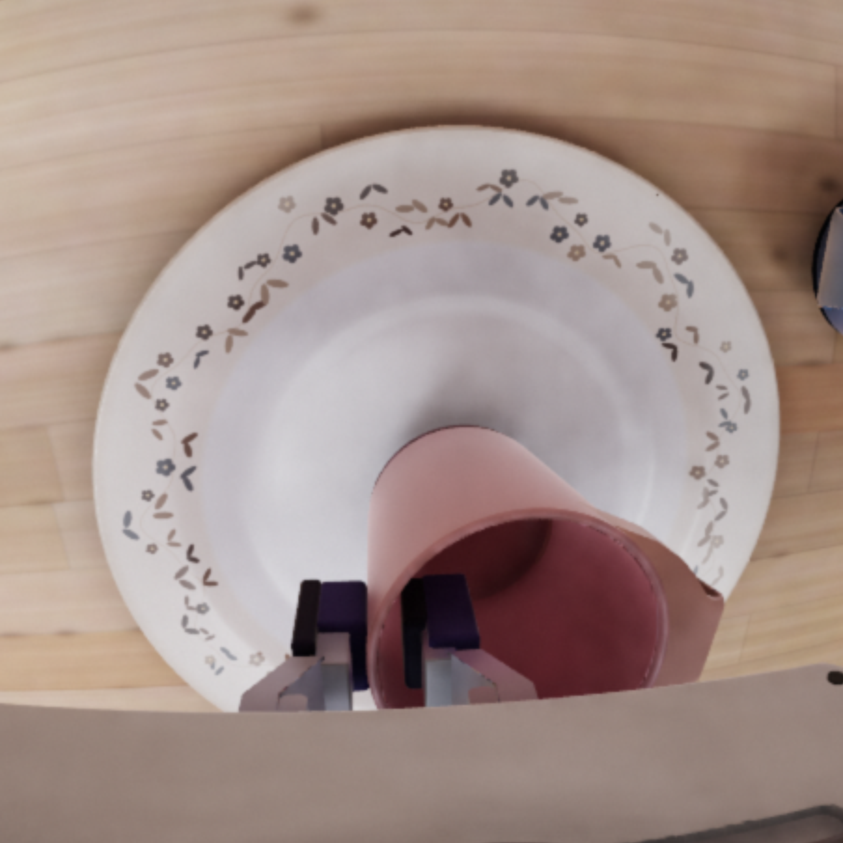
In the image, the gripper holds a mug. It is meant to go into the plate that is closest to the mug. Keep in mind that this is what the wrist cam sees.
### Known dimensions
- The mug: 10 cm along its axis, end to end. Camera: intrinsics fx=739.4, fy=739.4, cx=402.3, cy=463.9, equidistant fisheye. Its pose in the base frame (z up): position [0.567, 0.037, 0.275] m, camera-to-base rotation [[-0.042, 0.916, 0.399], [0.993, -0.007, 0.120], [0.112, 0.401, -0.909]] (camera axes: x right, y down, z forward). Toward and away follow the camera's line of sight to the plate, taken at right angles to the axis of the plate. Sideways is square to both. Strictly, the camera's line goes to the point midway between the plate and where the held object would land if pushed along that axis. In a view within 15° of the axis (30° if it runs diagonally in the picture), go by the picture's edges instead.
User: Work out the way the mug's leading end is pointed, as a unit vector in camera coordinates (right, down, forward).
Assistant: [-0.08, -0.28, 0.96]
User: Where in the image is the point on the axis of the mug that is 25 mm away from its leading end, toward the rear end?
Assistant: (471, 539)
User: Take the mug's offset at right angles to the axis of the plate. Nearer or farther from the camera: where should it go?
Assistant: farther
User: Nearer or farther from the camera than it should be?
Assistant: nearer
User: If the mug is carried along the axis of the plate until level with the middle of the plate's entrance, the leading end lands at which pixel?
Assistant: (456, 505)
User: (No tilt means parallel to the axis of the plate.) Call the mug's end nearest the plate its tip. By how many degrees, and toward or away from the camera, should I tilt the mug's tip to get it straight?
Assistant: 8 degrees, toward the camera.
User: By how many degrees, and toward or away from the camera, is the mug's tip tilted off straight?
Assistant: 8 degrees, away from the camera.
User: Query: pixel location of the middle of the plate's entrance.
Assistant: (460, 511)
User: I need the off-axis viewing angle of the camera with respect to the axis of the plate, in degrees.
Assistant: 30
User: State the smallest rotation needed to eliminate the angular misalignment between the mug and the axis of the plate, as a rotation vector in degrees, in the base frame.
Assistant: [-2, 7, 0]
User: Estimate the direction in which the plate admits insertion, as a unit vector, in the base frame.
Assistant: [0.00, 0.00, -1.00]
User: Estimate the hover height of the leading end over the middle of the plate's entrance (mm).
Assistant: 6.4
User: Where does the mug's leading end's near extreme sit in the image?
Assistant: (427, 431)
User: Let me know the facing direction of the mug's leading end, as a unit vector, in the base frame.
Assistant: [0.13, 0.03, -0.99]
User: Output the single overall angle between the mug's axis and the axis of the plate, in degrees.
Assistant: 8
